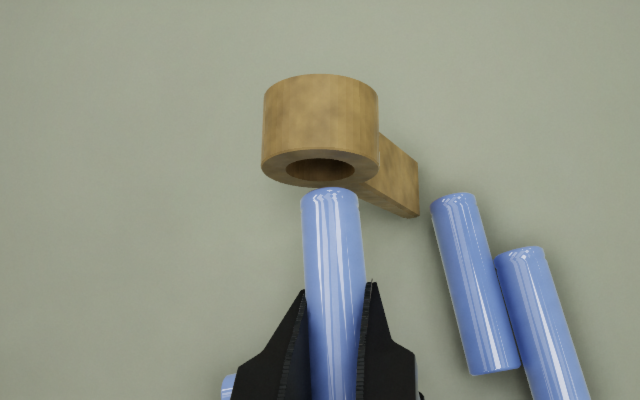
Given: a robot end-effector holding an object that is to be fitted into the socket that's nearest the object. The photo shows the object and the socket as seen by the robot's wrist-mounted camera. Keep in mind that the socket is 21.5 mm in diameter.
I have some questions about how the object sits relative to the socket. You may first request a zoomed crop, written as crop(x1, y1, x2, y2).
crop(220, 110, 510, 400)
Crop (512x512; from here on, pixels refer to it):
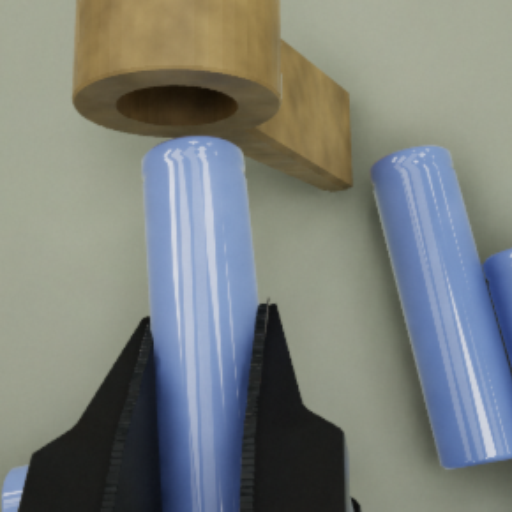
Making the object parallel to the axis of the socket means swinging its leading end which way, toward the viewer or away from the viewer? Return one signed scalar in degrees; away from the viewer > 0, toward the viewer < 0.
-9
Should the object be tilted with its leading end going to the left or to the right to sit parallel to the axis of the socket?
Right
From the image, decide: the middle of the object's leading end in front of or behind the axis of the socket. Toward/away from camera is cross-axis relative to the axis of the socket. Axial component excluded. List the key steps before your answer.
Leading end at (192, 155), socket at (176, 106)
Gap along the axis ≈ 8.3 mm
Pushed straight in, it lands at (192, 110)
Its miss has a component of 3.8 px away from the viewer
Scale that way ≈ 1.87 px/mm
Offset = 3.8 / 1.87 = 2.0 mm
Answer: Behind
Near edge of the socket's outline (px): (176, 85)
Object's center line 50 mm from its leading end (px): (215, 448)
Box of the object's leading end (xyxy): [141, 132, 242, 176]
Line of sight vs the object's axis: 65 degrees
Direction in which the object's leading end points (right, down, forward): [-0.07, -0.90, 0.42]
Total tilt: 10 degrees
